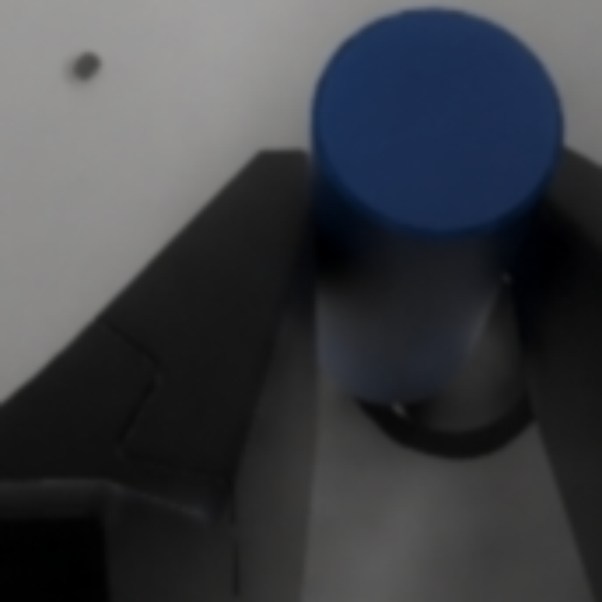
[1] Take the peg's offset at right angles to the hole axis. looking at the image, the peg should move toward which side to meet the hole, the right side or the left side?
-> the right side
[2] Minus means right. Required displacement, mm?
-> -5 mm
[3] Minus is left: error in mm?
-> -5 mm
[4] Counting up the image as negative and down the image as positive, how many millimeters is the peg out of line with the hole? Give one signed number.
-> -1 mm
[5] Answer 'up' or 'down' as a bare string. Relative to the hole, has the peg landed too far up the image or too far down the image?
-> up
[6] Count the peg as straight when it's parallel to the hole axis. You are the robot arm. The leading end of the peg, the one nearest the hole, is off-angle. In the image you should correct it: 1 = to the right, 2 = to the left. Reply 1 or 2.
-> 1
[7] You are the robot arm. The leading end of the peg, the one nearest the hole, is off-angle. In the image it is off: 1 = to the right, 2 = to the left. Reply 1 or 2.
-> 2
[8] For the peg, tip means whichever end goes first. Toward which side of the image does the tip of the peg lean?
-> Left
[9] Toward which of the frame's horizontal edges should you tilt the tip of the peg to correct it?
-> Toward the top edge
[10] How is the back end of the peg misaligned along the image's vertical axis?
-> Tilted up
